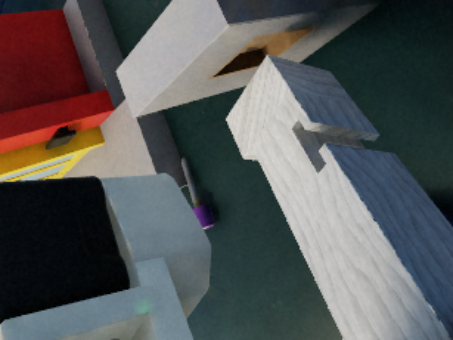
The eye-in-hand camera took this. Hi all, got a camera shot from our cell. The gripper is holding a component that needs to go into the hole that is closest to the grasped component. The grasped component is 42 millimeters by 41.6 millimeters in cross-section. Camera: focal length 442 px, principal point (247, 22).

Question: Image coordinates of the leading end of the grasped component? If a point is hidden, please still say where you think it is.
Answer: (278, 94)

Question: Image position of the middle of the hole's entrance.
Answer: (263, 52)

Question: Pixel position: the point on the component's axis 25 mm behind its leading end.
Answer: (300, 130)

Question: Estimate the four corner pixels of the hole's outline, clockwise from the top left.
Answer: (212, 77), (257, 38), (314, 27), (268, 63)

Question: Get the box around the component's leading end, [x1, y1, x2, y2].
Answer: [225, 53, 330, 129]

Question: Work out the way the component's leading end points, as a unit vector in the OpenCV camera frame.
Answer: [-0.35, -0.54, 0.77]

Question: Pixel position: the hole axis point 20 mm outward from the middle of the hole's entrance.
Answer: (279, 85)

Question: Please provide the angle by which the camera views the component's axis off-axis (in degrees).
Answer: 50

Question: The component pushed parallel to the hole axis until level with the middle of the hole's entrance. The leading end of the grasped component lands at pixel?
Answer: (257, 51)

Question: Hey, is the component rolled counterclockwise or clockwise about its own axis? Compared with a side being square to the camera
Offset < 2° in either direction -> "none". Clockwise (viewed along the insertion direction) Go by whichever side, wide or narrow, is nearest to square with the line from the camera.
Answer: counterclockwise

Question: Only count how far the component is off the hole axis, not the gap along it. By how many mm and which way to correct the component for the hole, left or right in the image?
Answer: 2.6 mm right

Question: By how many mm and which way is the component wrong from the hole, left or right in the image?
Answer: 2.6 mm left

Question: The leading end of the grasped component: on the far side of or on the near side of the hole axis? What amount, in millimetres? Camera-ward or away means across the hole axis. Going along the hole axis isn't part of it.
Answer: Hard to tell from this view: somewhere between 10.0 mm to the near side and 5.0 mm to the far side. I'd look again from closer, or from another side.

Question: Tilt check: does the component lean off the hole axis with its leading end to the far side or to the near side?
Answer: far side

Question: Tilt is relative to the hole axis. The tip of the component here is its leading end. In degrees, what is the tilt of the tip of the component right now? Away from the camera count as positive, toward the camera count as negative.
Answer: +32°

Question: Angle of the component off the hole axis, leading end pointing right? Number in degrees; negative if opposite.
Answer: -4

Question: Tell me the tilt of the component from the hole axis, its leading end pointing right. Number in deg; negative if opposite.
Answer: -4

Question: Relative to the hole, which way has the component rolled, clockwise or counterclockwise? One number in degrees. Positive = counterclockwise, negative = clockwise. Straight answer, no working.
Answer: -8

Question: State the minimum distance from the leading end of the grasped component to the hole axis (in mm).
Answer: 8.1
